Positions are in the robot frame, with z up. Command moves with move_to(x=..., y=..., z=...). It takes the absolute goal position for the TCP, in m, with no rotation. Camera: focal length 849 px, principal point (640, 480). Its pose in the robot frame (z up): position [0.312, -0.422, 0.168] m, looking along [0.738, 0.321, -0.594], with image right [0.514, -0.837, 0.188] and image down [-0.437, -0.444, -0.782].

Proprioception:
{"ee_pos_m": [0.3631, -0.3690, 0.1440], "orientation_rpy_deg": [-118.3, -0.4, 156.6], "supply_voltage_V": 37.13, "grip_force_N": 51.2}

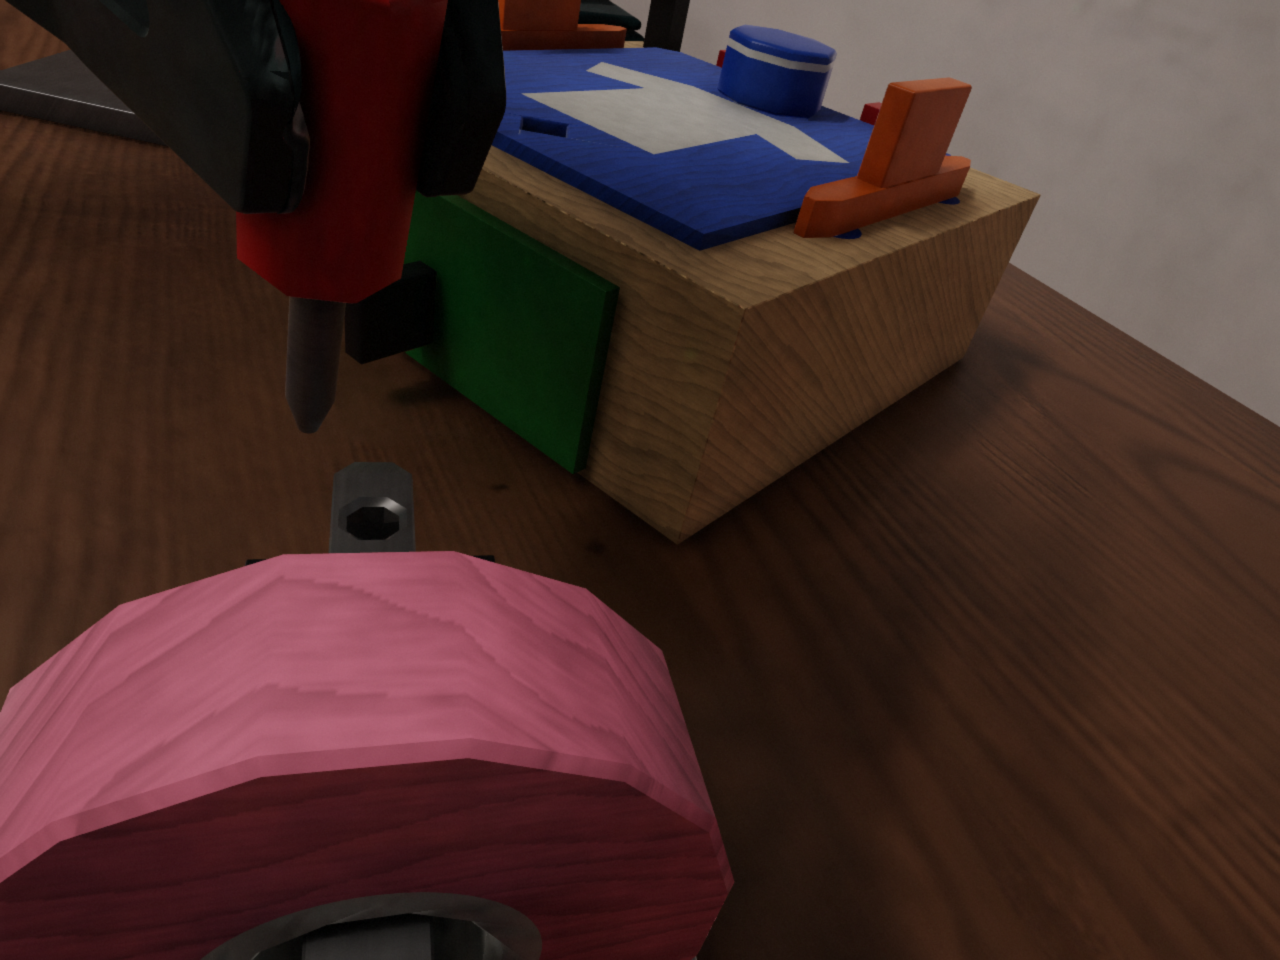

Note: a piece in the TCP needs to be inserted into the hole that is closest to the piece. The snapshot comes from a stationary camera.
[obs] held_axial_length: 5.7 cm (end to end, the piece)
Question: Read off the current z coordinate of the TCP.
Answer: 0.1440 m

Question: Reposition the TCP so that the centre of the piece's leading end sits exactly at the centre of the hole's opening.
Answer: move_to(x=0.3689, y=-0.3741, z=0.1286)
